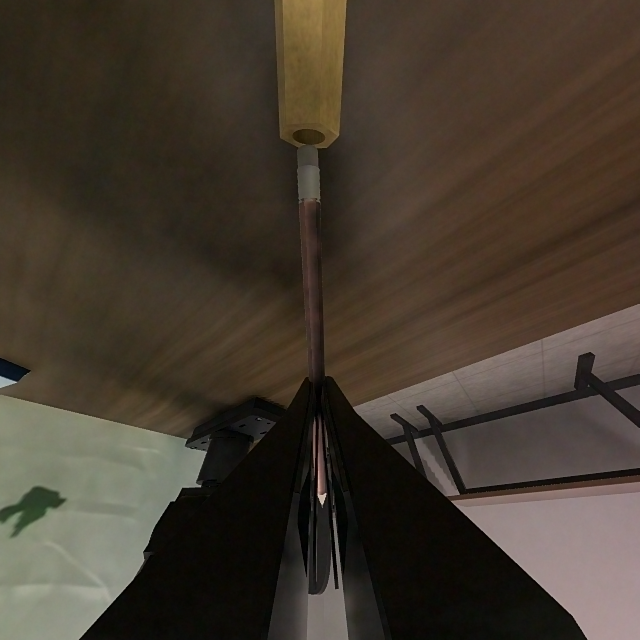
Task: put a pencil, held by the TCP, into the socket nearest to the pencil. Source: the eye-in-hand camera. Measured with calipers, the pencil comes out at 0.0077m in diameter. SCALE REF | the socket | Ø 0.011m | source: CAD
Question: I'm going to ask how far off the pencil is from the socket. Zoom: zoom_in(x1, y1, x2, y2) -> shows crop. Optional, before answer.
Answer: zoom_in(230, 80, 400, 250)
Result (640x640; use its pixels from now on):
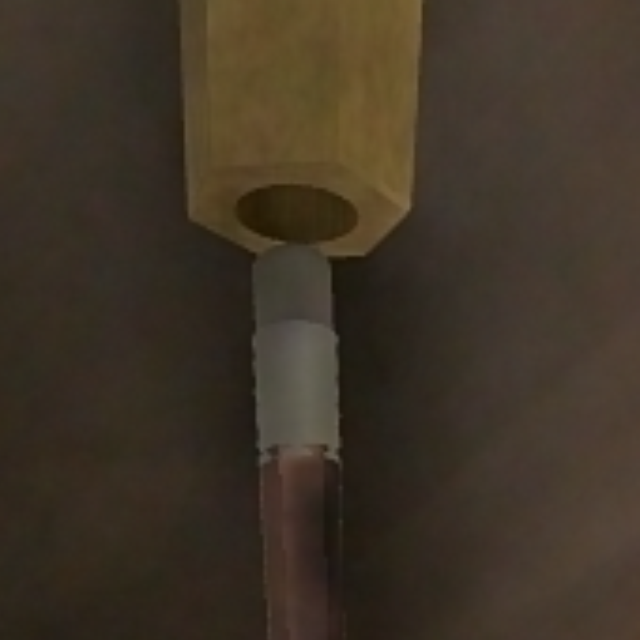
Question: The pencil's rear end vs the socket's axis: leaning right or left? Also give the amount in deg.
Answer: right, 3°
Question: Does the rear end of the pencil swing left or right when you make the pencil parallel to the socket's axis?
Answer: left
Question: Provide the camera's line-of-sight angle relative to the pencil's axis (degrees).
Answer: 66°
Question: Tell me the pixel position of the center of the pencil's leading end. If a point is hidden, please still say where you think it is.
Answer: [291, 258]
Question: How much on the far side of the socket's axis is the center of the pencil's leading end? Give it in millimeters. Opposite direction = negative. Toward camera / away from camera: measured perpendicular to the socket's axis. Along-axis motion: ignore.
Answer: -3
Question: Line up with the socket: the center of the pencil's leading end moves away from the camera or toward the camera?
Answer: away
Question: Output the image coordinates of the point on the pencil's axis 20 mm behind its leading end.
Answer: [302, 514]
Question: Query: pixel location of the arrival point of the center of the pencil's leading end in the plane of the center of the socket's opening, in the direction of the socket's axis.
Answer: [291, 199]
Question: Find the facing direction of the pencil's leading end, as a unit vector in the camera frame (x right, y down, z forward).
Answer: [-0.03, -0.95, -0.31]
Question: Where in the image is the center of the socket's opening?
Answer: [297, 216]
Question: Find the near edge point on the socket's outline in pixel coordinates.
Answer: [297, 184]
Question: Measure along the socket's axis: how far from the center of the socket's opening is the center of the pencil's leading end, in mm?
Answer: 4 mm
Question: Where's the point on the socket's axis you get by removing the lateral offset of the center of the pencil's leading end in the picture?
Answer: [296, 272]
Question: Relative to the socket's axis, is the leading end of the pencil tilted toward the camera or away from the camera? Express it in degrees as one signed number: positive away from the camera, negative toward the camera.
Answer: +5
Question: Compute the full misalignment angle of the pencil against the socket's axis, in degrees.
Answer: 6°
